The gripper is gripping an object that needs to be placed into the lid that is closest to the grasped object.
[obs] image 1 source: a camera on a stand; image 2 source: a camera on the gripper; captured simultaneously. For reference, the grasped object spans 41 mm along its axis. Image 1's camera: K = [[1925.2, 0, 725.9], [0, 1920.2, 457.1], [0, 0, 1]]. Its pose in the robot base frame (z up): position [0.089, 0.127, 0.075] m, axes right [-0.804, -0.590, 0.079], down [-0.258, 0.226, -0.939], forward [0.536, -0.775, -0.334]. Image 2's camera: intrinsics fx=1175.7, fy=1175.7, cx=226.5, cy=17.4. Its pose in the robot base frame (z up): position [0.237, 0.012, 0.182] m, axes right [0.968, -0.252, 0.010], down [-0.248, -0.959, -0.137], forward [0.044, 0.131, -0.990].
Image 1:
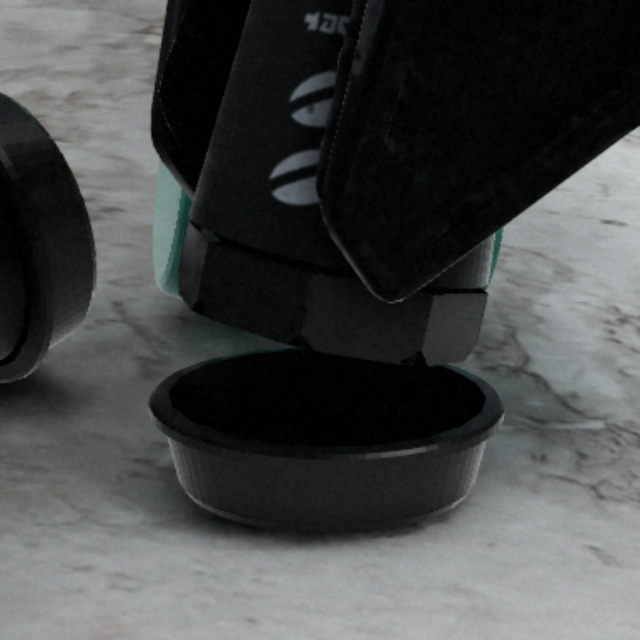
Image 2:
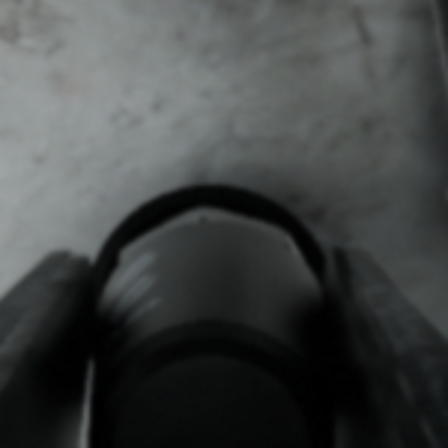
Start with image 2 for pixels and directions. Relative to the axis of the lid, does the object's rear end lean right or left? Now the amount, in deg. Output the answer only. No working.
0°

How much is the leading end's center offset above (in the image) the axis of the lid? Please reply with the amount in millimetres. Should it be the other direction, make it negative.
0.5

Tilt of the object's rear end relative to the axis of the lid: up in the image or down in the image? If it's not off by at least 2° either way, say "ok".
down

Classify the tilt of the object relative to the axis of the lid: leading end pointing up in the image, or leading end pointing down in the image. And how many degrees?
up, 12°
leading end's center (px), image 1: (324, 324)
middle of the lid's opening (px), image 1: (329, 395)
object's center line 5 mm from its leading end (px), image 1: (334, 278)
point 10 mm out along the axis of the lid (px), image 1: (330, 303)
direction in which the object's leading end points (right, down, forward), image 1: [-0.25, 0.95, 0.20]
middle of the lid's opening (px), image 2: (211, 314)
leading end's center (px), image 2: (213, 316)
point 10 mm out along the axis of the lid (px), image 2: (211, 322)
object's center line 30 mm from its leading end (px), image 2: (212, 406)
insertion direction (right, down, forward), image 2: [-0.01, 0.14, 0.99]
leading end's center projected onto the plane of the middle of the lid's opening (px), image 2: (213, 310)
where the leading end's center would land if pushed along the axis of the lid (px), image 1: (323, 394)

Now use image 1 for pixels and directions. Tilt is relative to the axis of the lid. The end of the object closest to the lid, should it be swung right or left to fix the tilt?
It should be swung right.

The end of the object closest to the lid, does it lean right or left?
It leans left.
